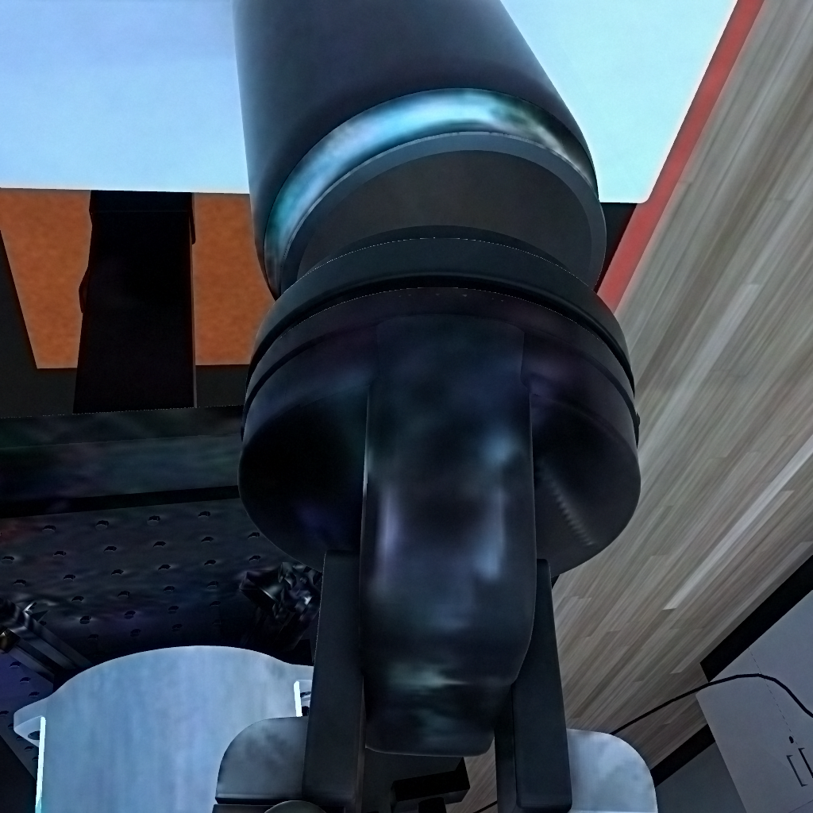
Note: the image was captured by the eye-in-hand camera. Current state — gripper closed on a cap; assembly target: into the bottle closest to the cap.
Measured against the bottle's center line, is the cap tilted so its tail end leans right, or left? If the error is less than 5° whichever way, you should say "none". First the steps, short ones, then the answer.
Leading end at (438, 356)
50 mm back along its center line: (435, 567)
If it were straight, that would be at (500, 561)
The difference has a component of 62.6 px left
At about 5.74 px/mm, that's 62.6 / 5.74 = 10.9 mm
Its tail end leans asin(10.9 / 50) = 13° that way, so its leading end points right
=> left
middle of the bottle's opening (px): (446, 285)
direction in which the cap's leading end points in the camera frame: [0.04, -0.77, 0.63]
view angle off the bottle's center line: 43°
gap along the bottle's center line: 22.2 mm
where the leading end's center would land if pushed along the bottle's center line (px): (418, 289)
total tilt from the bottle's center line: 13°
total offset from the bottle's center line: 6.7 mm
